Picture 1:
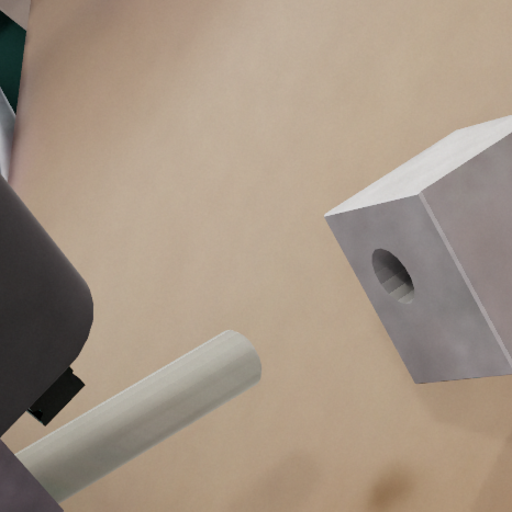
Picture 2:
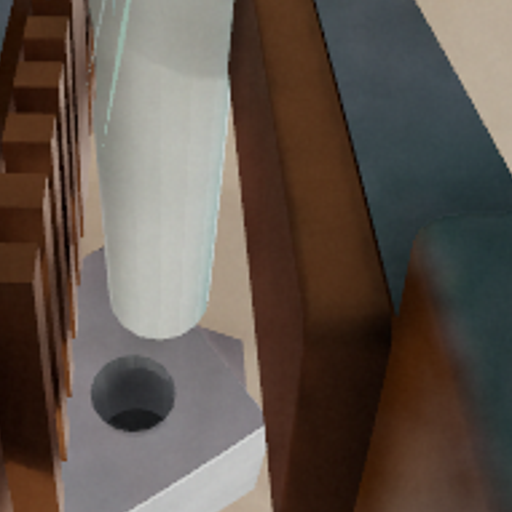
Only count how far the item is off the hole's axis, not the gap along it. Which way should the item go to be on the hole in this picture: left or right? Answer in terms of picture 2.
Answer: left
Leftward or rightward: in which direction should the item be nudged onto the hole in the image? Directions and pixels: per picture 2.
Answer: Leftward
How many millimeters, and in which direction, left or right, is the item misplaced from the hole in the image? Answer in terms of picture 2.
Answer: 3.5 mm, right
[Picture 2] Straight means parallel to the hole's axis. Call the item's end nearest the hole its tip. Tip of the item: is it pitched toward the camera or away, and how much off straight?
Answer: Away, 3°
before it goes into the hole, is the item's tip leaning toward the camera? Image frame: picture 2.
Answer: no
